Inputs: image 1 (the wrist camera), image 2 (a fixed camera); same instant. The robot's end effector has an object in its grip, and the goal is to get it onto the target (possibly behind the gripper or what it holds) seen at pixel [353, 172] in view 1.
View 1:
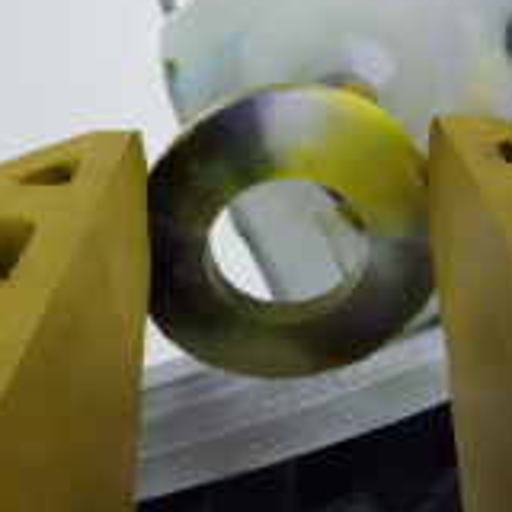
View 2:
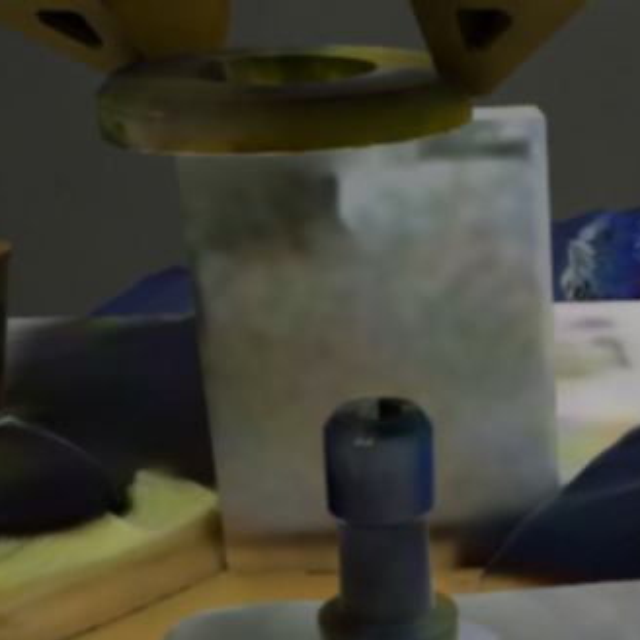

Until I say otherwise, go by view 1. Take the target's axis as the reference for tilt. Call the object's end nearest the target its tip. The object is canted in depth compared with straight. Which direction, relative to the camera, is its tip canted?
Toward the camera
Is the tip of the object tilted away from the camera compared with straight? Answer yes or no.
no
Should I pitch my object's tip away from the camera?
Yes.
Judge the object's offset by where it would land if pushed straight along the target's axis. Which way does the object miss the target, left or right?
left
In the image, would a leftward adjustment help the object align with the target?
No
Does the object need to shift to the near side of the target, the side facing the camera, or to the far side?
far
